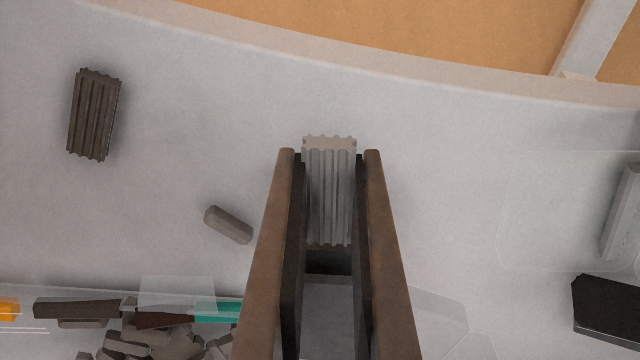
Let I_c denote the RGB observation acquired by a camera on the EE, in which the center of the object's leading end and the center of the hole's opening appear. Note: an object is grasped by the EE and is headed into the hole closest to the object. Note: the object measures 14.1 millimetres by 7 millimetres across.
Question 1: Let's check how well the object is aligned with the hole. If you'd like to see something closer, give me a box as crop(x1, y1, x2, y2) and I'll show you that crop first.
crop(220, 100, 430, 310)
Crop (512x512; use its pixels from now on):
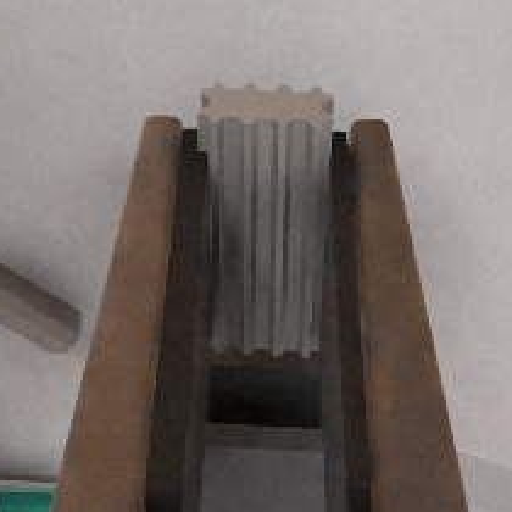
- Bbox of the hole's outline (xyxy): [190, 363, 333, 429]
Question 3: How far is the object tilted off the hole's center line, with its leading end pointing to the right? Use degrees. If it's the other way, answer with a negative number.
-1
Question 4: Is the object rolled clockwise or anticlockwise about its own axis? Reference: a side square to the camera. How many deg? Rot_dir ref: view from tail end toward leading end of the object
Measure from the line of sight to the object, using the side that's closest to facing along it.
3 degrees clockwise
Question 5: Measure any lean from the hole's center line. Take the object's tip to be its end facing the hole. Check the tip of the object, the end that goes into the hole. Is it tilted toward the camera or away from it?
Away from it
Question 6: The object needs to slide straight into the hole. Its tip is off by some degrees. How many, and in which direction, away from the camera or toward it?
4 degrees, away from the camera.
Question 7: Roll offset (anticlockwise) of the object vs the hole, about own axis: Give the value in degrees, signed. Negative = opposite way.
1
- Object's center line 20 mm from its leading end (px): (264, 215)
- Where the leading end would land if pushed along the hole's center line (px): (262, 376)
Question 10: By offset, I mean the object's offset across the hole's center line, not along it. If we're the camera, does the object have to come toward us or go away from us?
toward us
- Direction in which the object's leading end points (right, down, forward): [0.00, 0.74, 0.67]
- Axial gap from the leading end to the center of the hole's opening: 7.3 mm
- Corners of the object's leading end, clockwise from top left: (208, 310), (320, 316), (319, 358), (203, 352)
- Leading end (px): (262, 334)
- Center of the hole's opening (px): (263, 395)
